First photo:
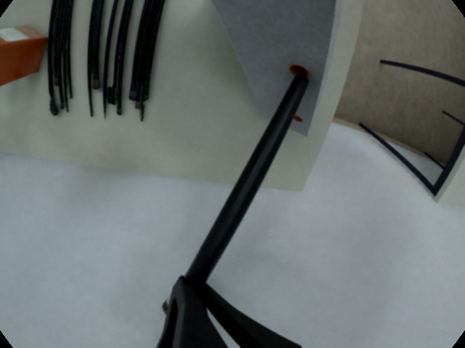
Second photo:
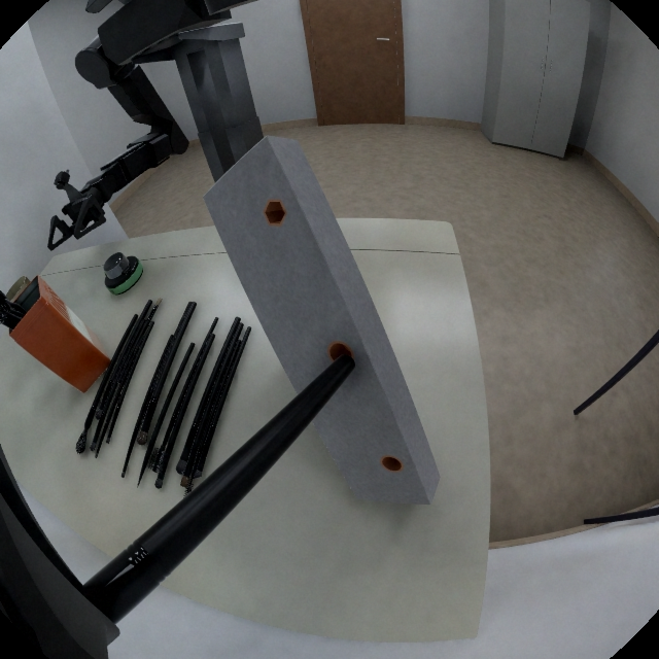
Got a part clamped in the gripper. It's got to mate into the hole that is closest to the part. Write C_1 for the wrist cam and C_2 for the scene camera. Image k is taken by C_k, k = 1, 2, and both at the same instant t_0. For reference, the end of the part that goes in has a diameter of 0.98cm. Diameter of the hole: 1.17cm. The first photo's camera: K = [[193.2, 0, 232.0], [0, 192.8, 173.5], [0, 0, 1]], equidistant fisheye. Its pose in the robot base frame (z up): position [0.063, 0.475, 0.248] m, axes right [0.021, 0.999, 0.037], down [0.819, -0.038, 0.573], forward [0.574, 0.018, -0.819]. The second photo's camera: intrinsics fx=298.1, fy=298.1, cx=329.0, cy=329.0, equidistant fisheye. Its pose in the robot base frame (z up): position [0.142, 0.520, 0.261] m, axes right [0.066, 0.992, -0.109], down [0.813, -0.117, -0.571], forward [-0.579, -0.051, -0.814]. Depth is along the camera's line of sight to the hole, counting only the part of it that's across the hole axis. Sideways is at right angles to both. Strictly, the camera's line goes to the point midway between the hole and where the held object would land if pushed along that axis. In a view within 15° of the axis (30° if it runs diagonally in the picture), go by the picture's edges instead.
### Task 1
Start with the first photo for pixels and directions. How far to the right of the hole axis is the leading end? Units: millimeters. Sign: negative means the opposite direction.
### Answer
+3.4
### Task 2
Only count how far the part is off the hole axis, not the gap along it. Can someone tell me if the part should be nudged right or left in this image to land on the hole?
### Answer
It should be nudged left.
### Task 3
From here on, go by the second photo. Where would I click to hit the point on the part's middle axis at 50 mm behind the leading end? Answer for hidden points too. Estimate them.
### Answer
[283, 429]
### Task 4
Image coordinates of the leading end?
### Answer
[347, 361]
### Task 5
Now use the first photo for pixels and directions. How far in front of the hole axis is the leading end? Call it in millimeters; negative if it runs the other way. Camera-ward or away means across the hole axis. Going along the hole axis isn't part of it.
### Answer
-3.4
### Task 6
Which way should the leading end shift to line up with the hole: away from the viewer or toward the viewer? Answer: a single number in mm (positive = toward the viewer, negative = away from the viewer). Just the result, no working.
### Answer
+3.4
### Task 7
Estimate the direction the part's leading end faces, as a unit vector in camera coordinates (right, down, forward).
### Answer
[0.47, -0.88, -0.05]
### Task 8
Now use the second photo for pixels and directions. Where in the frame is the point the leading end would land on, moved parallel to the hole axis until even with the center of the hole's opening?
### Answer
[348, 360]
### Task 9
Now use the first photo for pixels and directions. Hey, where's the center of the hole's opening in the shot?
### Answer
[299, 71]
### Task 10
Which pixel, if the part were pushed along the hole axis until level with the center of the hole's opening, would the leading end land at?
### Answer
[303, 77]
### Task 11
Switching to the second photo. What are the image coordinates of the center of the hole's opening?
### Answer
[340, 354]
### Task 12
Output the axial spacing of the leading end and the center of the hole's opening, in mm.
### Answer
1.0 mm
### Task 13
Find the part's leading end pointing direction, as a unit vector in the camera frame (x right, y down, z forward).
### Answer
[0.49, -0.41, 0.77]
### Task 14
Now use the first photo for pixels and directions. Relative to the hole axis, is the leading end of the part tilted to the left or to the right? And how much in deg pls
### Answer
Right, 1 degree
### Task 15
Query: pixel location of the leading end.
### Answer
[302, 78]
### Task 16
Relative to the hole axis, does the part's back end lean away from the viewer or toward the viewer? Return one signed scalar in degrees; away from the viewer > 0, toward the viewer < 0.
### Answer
0
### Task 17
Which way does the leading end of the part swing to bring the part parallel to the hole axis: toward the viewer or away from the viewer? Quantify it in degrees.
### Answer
0 degrees
